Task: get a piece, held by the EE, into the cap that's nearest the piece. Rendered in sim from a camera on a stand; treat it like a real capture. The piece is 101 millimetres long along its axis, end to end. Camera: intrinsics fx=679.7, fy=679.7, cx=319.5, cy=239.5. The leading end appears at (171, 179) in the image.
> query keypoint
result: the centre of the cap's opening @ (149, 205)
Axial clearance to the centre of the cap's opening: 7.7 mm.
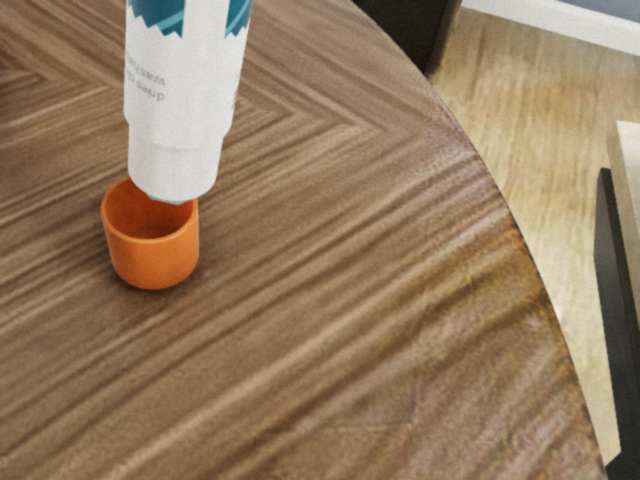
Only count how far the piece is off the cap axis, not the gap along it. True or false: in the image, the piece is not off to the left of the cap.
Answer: True
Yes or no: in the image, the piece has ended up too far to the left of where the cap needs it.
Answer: No
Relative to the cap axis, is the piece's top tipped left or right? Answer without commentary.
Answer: right
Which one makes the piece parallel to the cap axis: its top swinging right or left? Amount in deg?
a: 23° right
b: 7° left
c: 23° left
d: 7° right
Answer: b
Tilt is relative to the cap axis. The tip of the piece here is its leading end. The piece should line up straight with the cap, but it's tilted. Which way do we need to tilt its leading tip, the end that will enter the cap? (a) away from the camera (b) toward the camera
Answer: a
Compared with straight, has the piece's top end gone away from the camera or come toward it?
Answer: Away
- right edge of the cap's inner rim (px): (193, 201)
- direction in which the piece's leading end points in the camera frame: [-0.23, 0.64, 0.73]
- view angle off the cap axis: 41°
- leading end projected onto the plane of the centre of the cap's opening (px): (173, 198)
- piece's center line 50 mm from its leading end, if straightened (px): (158, 20)
